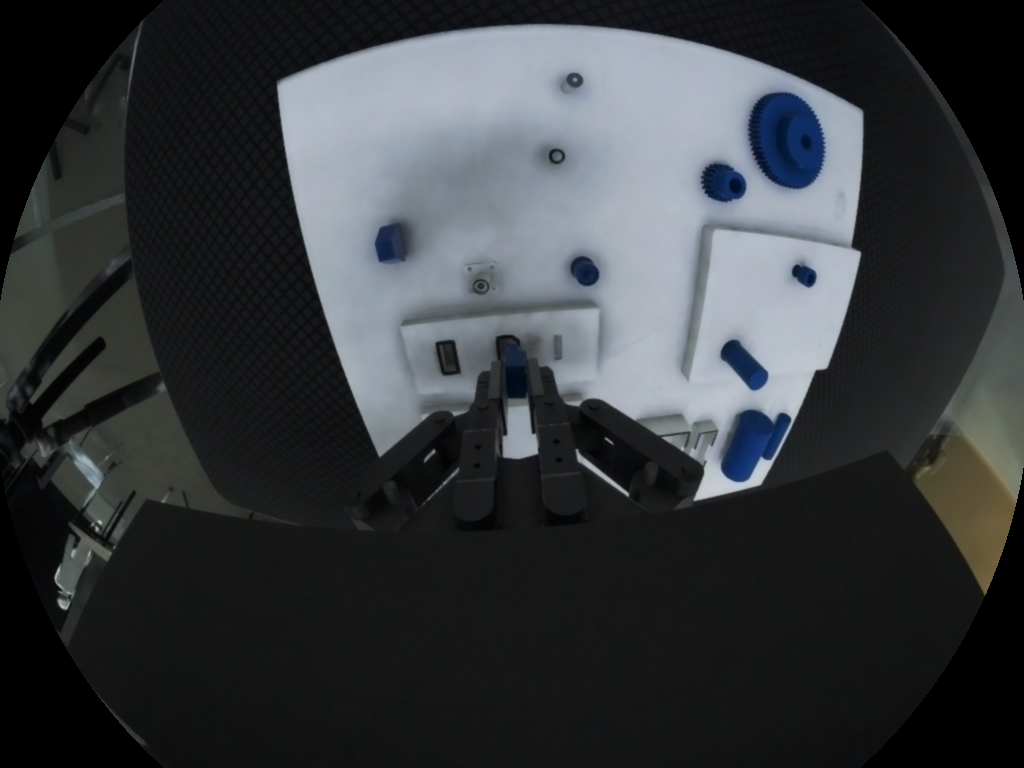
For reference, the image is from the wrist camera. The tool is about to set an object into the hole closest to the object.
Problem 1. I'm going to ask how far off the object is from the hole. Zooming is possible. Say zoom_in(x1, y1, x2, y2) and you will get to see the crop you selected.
zoom_in(460, 320, 560, 420)
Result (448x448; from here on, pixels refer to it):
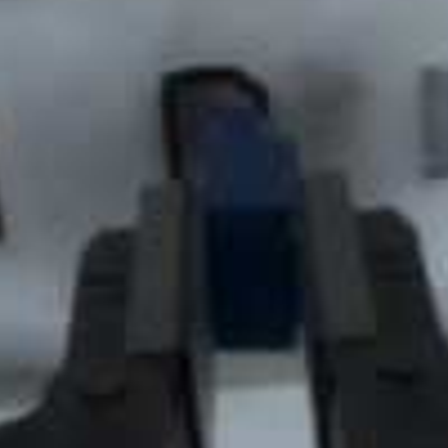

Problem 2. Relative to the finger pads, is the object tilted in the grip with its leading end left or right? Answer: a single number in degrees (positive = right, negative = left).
-0.5

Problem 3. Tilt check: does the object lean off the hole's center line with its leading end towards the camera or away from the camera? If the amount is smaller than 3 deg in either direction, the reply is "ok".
ok

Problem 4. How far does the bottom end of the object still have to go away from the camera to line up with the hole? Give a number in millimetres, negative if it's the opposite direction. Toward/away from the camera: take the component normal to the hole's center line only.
-0.4

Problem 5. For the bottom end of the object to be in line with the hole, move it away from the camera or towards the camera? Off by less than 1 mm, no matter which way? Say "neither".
neither

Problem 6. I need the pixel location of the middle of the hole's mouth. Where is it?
[219, 145]

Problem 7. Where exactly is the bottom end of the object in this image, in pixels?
[244, 169]

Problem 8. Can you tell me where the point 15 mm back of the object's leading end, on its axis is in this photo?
[248, 233]

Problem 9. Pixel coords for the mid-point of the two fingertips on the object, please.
[251, 276]

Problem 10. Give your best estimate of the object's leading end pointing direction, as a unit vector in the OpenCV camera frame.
[-0.03, -0.58, 0.81]

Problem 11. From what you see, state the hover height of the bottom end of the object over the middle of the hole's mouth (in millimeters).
6.1

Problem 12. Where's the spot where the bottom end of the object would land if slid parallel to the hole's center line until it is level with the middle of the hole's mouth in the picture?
[242, 145]

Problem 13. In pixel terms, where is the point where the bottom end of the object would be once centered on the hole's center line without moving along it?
[221, 168]

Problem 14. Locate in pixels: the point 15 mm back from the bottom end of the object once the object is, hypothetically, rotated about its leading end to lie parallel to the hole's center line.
[250, 232]
